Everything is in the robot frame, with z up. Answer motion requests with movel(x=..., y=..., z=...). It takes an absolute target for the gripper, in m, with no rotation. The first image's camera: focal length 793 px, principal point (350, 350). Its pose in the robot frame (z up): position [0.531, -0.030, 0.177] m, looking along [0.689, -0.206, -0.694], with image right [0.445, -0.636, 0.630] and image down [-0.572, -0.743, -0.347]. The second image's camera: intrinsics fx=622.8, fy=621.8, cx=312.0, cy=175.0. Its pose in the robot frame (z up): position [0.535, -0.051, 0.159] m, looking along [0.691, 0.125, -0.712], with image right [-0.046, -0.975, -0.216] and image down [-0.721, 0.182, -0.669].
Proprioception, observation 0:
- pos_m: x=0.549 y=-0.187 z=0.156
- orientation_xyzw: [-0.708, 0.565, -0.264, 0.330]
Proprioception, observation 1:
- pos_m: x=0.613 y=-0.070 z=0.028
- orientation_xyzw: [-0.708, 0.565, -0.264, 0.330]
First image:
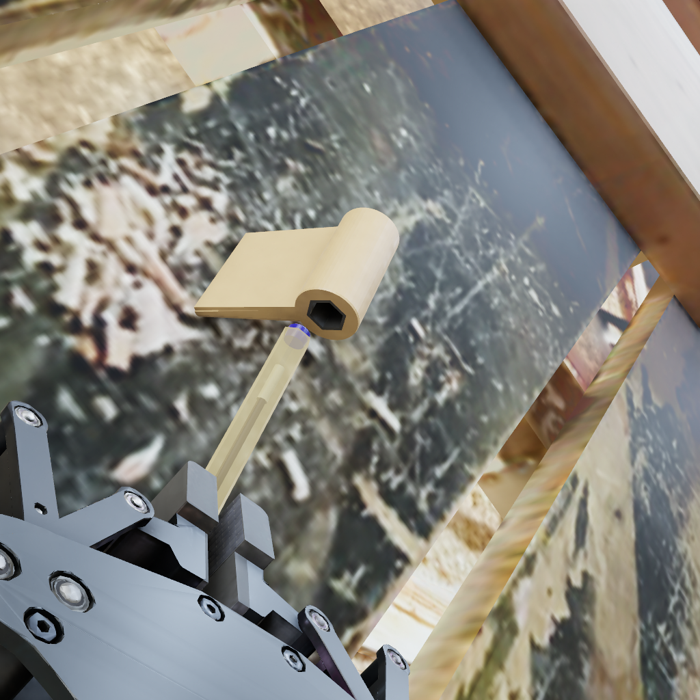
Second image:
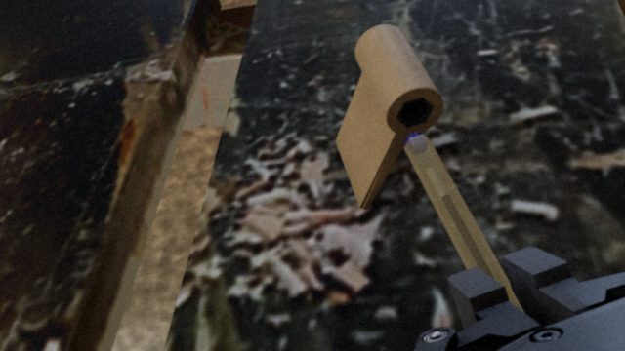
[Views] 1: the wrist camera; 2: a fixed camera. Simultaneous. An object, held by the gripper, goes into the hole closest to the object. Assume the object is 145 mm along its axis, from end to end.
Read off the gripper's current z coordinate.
0.028 m

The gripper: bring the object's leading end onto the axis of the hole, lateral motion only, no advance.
movel(x=0.614, y=-0.073, z=0.031)
